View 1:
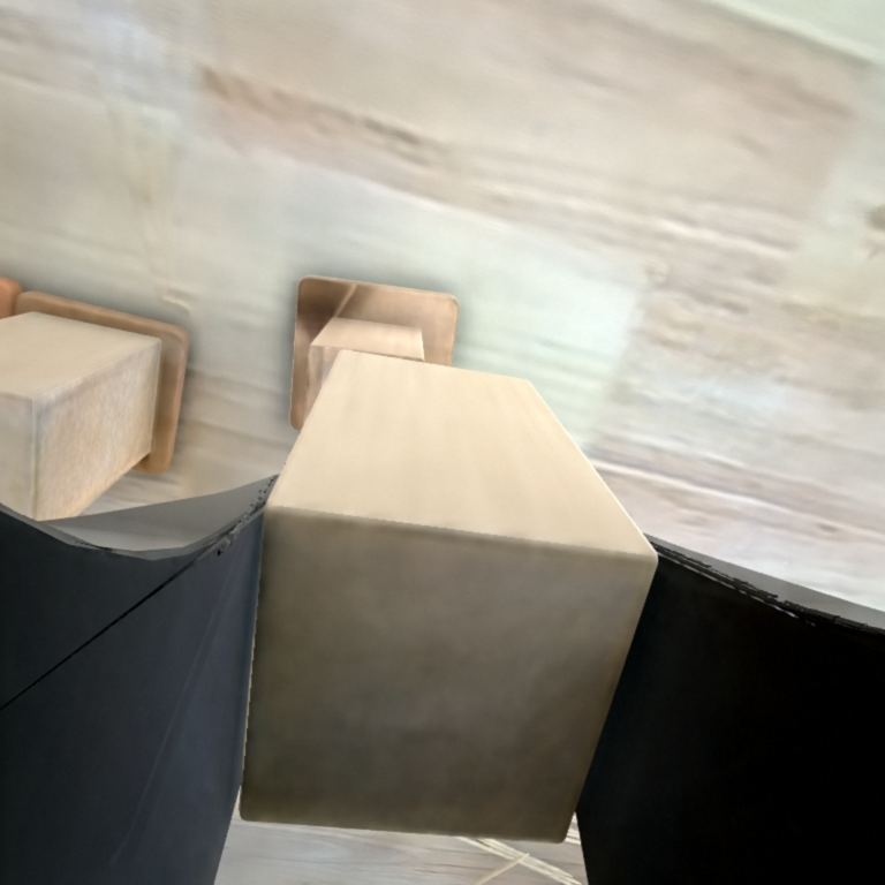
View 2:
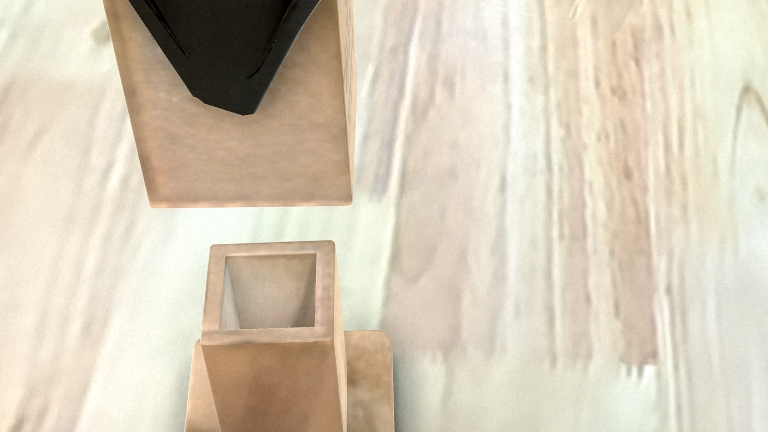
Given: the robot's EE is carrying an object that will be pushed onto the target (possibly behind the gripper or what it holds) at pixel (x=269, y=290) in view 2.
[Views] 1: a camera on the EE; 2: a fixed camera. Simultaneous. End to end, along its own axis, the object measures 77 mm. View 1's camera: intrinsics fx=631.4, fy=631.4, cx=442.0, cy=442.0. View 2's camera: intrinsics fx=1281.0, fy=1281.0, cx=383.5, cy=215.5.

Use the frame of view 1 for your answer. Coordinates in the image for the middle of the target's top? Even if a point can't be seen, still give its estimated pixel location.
[361, 406]

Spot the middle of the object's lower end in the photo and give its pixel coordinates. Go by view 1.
[421, 456]

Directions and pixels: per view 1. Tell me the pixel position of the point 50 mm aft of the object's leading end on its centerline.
[428, 571]

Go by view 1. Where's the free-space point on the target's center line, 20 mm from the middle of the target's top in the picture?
[356, 428]

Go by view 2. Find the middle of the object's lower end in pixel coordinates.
[258, 140]

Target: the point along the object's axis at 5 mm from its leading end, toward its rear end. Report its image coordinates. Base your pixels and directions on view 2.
[256, 124]

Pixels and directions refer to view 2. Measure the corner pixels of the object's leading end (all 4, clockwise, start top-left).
[173, 80], [358, 77], [352, 207], [149, 209]

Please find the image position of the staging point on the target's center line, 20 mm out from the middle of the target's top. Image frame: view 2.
[260, 233]

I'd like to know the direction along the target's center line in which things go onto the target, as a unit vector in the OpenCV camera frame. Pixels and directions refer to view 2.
[0.04, 0.68, 0.73]

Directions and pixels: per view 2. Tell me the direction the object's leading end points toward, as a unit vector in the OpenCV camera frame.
[0.03, 0.69, 0.73]

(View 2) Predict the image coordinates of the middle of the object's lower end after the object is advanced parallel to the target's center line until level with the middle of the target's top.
[273, 239]

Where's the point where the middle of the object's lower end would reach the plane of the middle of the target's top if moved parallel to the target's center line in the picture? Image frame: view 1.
[419, 413]

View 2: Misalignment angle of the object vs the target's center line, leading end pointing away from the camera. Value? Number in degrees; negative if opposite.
0

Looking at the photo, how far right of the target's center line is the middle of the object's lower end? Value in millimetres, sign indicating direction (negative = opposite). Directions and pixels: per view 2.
2.8

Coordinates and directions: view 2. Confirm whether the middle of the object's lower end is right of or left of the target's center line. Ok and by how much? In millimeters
right, 2.8 mm

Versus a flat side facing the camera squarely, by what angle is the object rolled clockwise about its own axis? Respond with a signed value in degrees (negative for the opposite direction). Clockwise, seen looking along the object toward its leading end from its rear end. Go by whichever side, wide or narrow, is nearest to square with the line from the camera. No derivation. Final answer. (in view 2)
10

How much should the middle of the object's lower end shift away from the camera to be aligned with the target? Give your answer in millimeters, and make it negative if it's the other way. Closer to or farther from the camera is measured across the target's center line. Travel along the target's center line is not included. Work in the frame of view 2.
-15.7

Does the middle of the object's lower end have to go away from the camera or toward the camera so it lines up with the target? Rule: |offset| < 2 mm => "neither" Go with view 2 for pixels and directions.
toward

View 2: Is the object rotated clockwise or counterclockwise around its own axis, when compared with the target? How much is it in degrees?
clockwise, 1°

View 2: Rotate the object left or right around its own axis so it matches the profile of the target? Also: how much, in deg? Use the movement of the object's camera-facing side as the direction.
right, 1°
